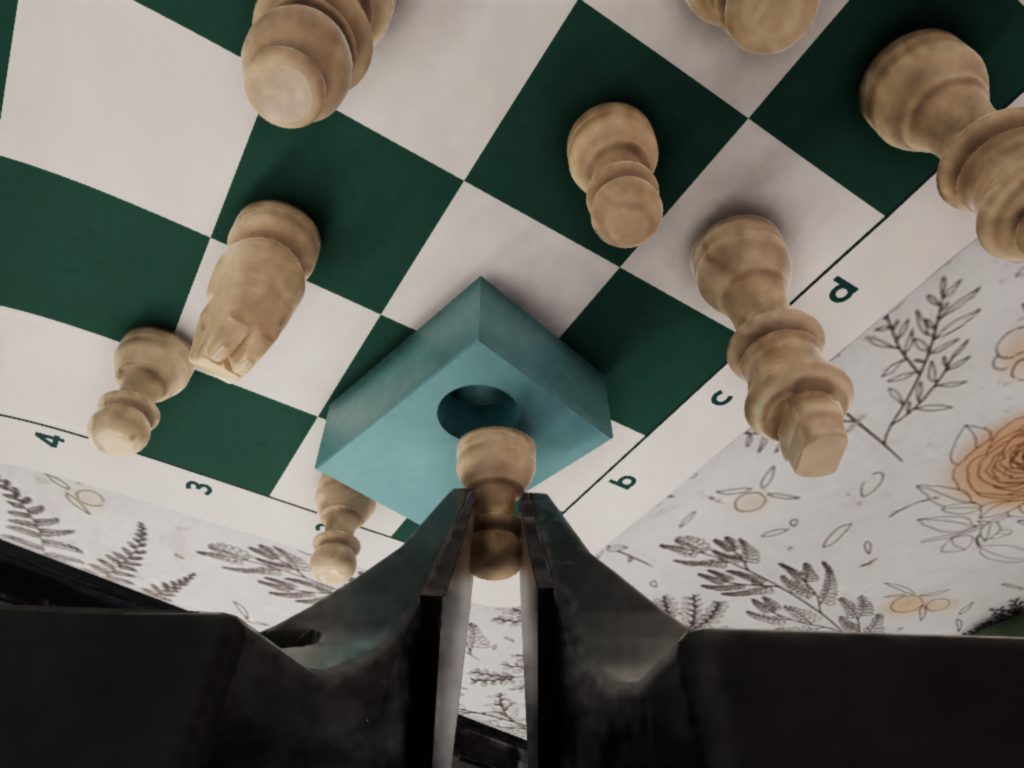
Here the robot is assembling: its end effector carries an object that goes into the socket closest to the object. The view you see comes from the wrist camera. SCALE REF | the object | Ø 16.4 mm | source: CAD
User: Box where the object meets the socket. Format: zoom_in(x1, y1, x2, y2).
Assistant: zoom_in(310, 330, 590, 610)
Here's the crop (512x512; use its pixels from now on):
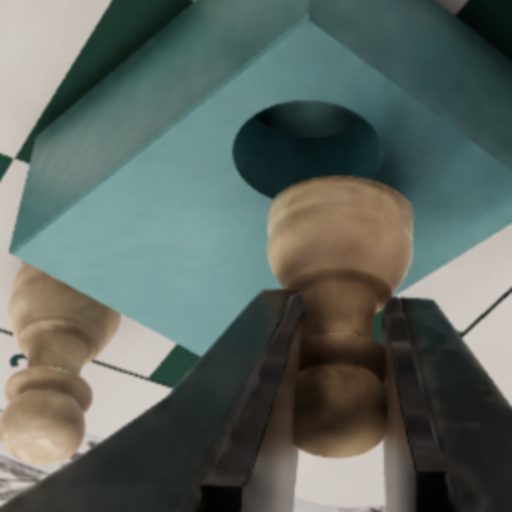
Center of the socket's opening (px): (308,154)
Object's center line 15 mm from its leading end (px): (337,333)
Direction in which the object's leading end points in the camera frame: [0.01, -0.80, 0.60]
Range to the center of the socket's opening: 15.1 cm
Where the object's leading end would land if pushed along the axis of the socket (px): (341,179)
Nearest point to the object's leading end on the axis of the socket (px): (306,189)
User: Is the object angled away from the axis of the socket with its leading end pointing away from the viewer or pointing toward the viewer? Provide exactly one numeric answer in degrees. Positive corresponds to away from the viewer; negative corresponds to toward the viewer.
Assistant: -10
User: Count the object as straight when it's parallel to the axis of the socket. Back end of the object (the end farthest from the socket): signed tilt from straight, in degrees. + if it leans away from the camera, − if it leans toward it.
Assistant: 10°
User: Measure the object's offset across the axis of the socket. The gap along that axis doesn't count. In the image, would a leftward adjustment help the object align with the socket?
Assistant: Yes
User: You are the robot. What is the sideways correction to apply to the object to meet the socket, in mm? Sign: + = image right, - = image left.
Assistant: -3.9 mm
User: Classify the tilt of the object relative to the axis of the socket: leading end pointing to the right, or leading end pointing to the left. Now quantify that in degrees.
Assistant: 1° right
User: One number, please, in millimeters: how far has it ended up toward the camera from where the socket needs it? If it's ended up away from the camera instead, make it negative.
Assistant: -4.1 mm
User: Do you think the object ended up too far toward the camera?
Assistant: No
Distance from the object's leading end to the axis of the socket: 5.6 mm
